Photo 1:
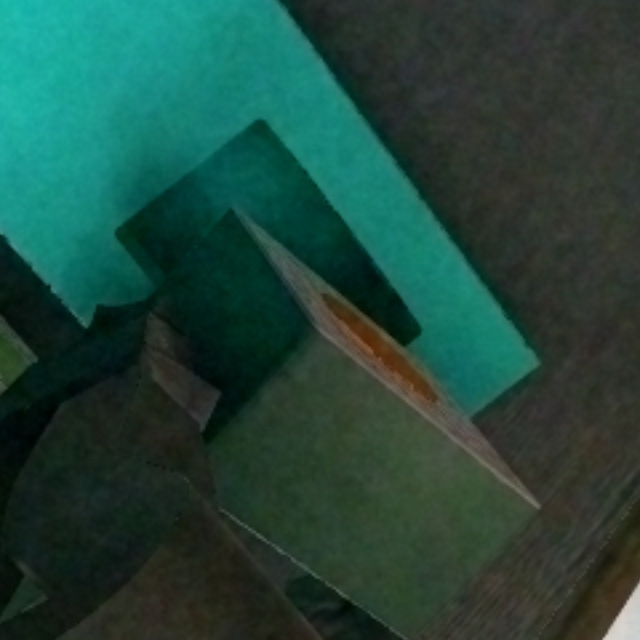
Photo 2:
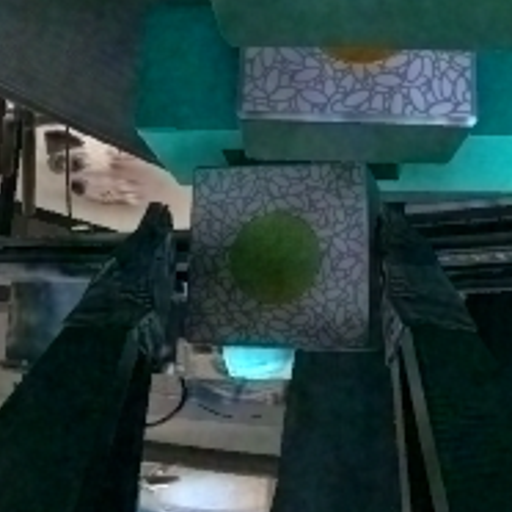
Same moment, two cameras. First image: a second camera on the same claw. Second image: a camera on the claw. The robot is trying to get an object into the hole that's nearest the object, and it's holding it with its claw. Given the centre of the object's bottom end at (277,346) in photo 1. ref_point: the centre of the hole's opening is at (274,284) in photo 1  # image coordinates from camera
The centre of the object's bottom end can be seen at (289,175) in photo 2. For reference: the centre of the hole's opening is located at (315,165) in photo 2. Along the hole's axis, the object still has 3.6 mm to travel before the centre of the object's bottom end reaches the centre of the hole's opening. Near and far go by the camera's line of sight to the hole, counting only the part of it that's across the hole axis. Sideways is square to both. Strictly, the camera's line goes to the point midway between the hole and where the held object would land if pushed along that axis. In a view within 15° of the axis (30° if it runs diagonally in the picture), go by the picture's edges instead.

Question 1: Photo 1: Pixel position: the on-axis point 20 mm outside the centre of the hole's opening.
(318,353)

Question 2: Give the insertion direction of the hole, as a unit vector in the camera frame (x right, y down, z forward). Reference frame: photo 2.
[0.03, -0.95, 0.32]

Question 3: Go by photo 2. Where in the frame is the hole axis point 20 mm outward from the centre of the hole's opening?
(312,255)

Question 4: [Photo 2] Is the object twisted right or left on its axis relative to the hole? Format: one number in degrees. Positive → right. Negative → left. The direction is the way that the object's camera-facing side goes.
-11

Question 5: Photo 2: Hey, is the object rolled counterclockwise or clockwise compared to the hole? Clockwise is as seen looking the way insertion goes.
counterclockwise

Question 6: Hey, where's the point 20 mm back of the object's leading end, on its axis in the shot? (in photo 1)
(322,420)

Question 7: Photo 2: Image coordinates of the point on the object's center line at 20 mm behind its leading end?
(286,268)

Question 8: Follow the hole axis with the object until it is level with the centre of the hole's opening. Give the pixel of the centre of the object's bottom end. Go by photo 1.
(270,334)

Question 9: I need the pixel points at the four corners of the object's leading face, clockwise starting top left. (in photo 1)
(230,201), (426,365), (319,477), (117,325)

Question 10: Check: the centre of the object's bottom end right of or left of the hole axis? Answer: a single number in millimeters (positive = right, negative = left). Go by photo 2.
-6

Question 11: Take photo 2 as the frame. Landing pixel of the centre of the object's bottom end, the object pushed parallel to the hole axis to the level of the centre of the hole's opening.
(289,159)

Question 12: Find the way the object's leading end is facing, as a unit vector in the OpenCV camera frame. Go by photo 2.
[0.02, -0.95, 0.31]

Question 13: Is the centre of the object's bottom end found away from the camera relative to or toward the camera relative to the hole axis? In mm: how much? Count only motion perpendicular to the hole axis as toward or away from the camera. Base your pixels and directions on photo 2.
4 mm toward

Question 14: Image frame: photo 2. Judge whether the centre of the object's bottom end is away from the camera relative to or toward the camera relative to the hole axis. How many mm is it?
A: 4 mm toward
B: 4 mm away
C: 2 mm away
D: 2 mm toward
A

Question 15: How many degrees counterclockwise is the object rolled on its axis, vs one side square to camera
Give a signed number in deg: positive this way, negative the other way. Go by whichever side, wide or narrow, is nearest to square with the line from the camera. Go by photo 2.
14

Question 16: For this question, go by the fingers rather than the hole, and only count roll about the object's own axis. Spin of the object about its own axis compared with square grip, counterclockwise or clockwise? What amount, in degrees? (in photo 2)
13 degrees counterclockwise
